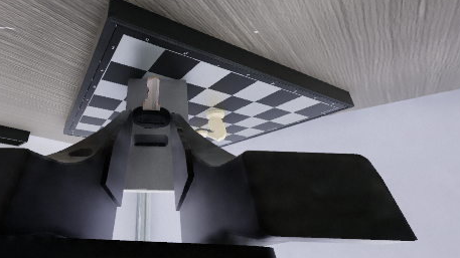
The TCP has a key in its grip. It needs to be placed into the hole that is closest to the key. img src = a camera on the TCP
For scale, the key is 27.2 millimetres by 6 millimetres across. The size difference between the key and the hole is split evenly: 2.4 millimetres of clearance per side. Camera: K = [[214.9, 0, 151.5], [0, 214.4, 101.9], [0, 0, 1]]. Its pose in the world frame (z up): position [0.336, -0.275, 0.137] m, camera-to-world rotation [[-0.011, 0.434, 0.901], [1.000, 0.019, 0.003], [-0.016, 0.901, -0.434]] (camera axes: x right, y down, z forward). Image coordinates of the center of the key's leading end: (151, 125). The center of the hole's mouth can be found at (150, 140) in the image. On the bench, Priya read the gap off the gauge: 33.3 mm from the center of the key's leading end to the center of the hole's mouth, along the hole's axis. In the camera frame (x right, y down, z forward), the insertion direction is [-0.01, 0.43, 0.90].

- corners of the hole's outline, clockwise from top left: (132, 133), (168, 134), (168, 146), (131, 145)
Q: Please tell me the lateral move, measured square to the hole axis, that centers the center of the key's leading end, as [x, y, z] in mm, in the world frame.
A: [0.0, -0.6, 1.9]
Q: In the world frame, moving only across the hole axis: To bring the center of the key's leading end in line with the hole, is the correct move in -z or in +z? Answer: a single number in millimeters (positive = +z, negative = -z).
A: 1.9
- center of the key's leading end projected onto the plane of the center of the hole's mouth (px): (150, 138)
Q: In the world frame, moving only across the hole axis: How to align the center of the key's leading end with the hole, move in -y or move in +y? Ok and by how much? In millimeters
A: -y, 0.6 mm
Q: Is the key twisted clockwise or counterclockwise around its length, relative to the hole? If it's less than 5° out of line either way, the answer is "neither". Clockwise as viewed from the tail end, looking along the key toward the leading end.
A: neither
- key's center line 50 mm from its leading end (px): (151, 91)
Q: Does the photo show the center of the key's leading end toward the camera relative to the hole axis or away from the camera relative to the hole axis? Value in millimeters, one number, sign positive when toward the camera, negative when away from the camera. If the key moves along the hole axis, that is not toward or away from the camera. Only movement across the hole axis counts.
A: -1.9
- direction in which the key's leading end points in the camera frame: [-0.01, 0.46, 0.89]
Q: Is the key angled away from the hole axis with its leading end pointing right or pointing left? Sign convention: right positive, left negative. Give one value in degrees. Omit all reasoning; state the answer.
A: 0
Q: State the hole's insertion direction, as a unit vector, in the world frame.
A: [1.00, 0.00, 0.00]
